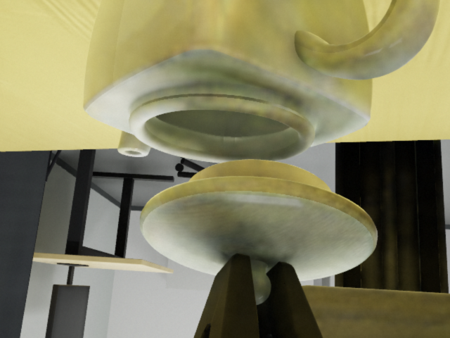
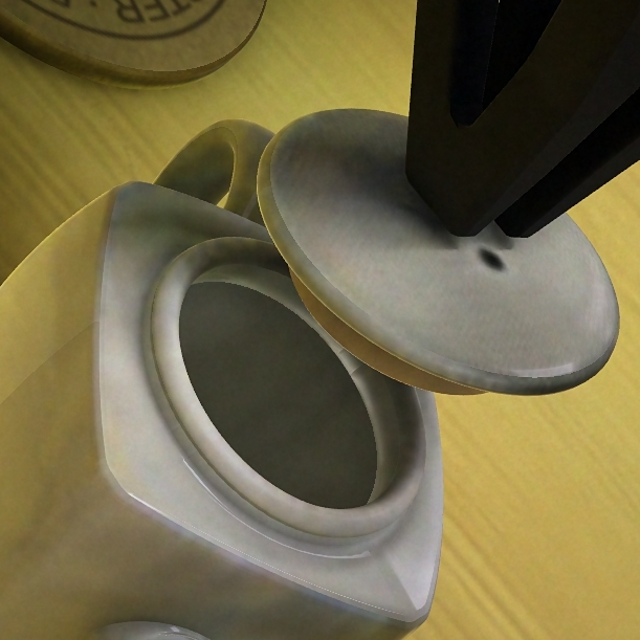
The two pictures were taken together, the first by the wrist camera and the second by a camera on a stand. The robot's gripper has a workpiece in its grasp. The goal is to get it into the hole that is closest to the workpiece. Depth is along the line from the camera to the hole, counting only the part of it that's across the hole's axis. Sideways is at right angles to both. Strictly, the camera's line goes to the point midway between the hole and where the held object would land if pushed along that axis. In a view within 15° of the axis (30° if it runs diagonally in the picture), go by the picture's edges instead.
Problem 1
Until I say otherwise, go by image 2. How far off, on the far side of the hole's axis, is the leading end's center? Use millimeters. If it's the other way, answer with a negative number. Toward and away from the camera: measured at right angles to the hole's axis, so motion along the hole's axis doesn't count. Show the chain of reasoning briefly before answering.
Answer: Image 2: leading end at (403, 304), hole at (297, 378)
Image 1: leading end at (258, 197), hole at (220, 140)
Let g be the gap along the axis, d the offset away from image 2's camera, and s the offset downward in image 2
s ≈ 1.0 mm
In image 2 it looks 18.1 mm out along the axis: 0.79 g + 0.61 d = 18.1
In image 1 it looks 10.4 mm across the axis (right is positive): 0.97 d + 0.24 s = 10.4
Solving: g = 14.8 mm, d = 10.5 mm
Answer: 10.5
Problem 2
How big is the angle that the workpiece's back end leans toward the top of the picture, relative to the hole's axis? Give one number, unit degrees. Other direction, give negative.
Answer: 16
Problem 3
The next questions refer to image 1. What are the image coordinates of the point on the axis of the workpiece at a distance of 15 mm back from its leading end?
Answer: (254, 253)
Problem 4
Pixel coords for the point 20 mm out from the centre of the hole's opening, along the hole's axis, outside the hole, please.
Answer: (215, 216)
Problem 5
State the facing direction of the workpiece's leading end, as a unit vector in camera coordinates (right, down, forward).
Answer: [0.10, -0.85, 0.51]
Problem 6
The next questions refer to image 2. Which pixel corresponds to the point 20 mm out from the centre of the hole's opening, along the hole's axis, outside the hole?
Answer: (388, 307)
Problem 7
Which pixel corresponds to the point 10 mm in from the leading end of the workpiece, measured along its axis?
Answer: (436, 253)
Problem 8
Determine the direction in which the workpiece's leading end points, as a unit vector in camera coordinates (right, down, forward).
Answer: [-0.40, 0.72, 0.56]
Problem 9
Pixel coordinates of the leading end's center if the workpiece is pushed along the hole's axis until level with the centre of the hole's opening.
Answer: (337, 356)
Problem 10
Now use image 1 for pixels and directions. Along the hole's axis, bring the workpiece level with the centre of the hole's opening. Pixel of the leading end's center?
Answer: (261, 141)
